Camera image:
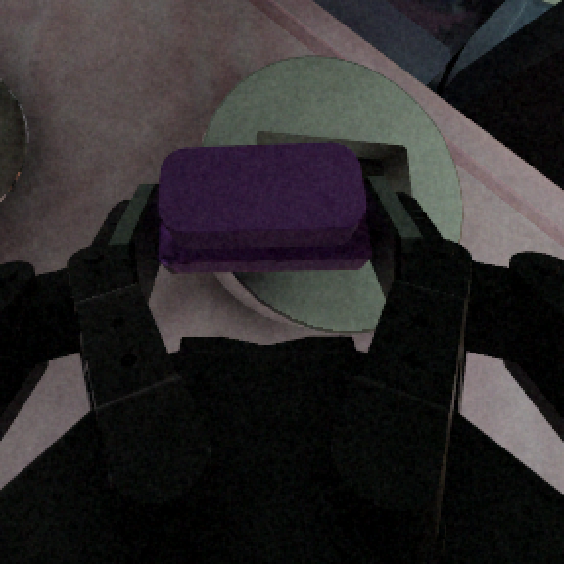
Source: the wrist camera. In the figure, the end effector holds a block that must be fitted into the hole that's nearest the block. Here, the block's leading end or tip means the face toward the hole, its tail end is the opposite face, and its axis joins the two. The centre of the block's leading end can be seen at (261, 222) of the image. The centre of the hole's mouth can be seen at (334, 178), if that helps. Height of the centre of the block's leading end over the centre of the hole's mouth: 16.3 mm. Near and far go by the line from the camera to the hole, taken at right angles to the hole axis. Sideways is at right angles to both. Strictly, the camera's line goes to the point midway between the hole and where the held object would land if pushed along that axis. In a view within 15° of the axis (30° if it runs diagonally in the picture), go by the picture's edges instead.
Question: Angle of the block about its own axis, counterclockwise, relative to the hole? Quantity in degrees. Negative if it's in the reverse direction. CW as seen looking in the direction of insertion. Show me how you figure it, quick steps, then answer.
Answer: Across its leading end, its midline runs from (169, 225) to (356, 220)
Matched to the hole, that would run from (170, 219) to (356, 225)
So it's rolled about 3° counterclockwise
So: 3
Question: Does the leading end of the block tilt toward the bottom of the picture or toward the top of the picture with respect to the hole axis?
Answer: Down
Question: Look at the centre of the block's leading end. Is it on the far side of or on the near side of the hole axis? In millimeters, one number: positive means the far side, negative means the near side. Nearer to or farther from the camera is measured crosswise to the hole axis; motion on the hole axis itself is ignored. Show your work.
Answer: Leading end at (261, 222), hole at (334, 178)
Gap along the axis ≈ 16.3 mm
Pushed straight in, it lands at (251, 228)
Its miss has a component of 96.9 px to the near side
Scale that way ≈ 2.45 px/mm
Offset = 96.9 / 2.45 = 39.6 mm
So: -39.6
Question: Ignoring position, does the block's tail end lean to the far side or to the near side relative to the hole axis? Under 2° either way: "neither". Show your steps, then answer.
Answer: Leading end at (261, 222)
30 mm back along its center line: (260, 195)
If it were straight, that would be at (285, 208)
The difference has a component of 14.4 px to the near side
At about 3.34 px/mm, that's 14.4 / 3.34 = 4.3 mm
Its tail end leans asin(4.3 / 30) = 8° that way, so its leading end points to the far side
So: Near side
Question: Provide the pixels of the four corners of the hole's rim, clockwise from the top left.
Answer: (256, 130), (406, 145), (416, 227), (254, 214)
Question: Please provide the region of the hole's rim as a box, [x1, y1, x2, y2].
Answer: [254, 130, 416, 227]
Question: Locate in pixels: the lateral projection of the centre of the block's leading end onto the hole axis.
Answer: (350, 168)
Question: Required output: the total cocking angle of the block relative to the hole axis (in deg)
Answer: 16
